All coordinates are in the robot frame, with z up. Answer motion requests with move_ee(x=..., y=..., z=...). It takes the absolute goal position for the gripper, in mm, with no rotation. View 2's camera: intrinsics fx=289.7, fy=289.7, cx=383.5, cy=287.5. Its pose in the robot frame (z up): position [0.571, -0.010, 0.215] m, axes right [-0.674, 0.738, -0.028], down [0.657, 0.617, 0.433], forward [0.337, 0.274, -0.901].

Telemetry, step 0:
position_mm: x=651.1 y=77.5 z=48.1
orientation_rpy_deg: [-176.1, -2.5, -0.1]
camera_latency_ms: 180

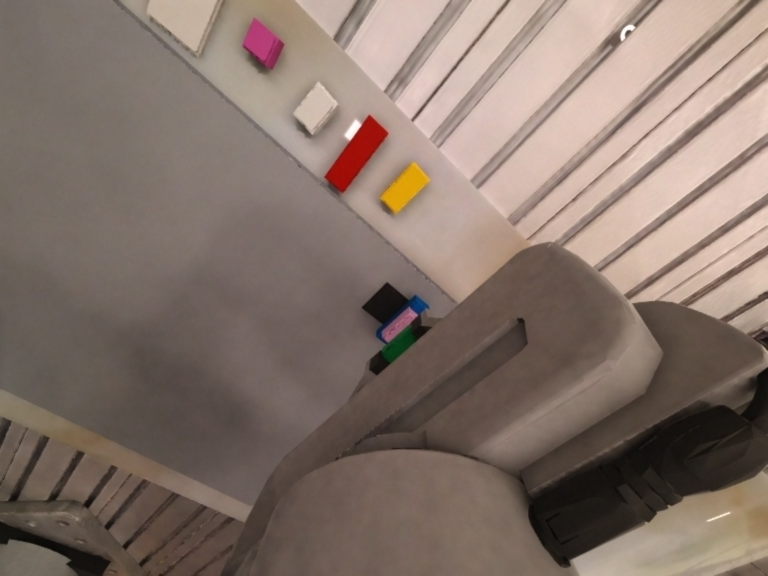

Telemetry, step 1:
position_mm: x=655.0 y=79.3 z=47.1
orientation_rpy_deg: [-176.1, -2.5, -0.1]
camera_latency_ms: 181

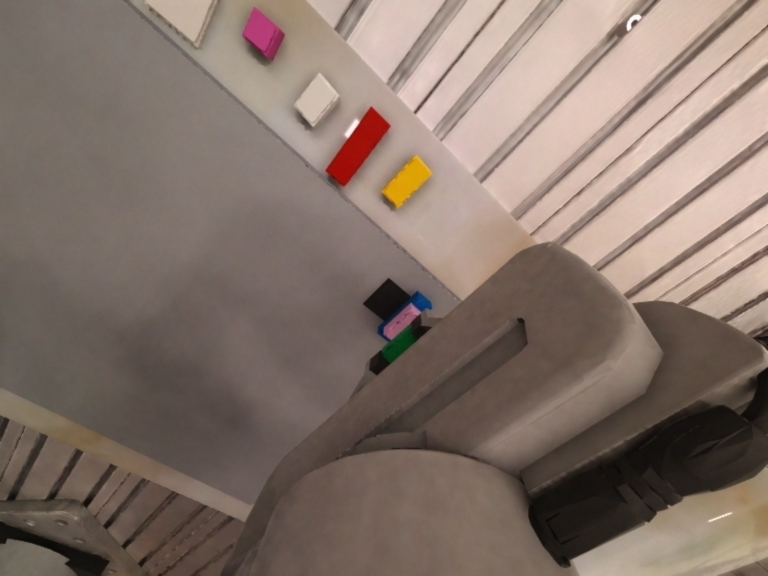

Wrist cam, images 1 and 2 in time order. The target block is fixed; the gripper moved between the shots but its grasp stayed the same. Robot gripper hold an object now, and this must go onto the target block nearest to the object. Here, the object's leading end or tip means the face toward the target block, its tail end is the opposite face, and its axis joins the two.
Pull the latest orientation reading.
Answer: [-176.1, -2.5, -0.1]
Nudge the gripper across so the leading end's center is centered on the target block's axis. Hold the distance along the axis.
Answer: move_ee(x=656.8, y=80.9, z=47.1)
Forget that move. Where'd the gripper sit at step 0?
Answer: x=651.1 y=77.5 z=48.1
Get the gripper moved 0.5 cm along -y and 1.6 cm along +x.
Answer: move_ee(x=671.0, y=74.3, z=47.1)
